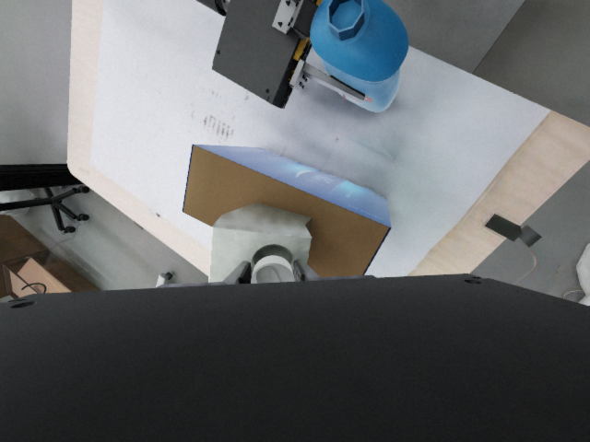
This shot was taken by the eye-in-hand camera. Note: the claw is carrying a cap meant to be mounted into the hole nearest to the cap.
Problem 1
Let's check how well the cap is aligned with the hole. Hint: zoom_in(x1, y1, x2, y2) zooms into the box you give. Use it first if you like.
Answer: zoom_in(210, 220, 310, 320)
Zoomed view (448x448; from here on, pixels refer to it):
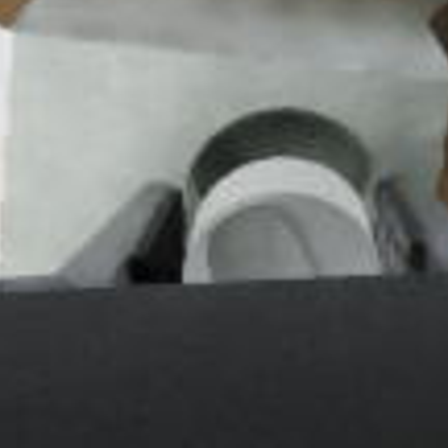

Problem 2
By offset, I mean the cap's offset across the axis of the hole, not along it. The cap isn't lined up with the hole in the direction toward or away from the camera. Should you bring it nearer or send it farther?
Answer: Nearer

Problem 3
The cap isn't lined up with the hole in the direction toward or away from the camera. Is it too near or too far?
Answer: Too far

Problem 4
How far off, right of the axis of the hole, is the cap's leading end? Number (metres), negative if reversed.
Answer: -0.0006

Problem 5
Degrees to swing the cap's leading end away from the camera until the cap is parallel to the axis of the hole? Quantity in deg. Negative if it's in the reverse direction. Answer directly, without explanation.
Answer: -2
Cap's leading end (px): (281, 239)
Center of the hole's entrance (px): (283, 199)
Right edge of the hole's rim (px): (380, 193)
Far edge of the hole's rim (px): (286, 285)
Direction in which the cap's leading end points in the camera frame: [-0.10, -0.23, 0.97]
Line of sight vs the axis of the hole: 27 degrees
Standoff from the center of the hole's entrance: 0.0017 m
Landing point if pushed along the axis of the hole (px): (281, 235)
